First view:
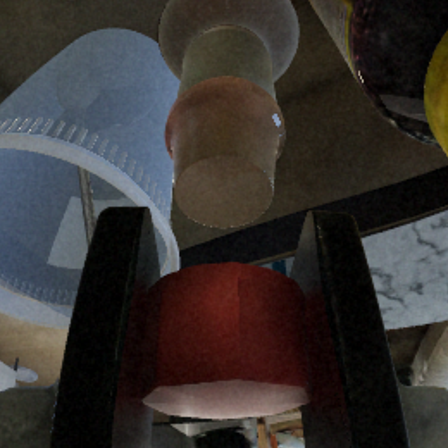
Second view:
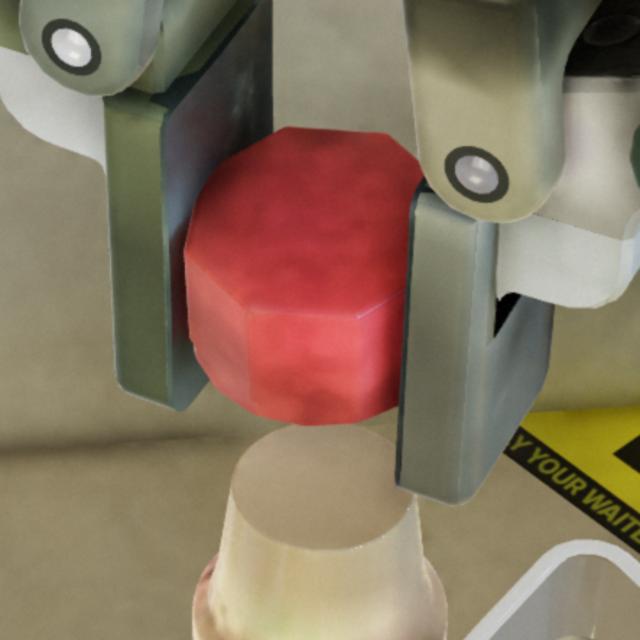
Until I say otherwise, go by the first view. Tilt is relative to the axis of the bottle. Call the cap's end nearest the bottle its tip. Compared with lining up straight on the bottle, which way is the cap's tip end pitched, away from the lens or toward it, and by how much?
Toward the lens, 5°
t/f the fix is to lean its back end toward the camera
true
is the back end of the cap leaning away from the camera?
yes
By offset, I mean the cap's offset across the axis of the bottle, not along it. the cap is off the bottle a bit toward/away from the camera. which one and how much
away, 1.8 mm
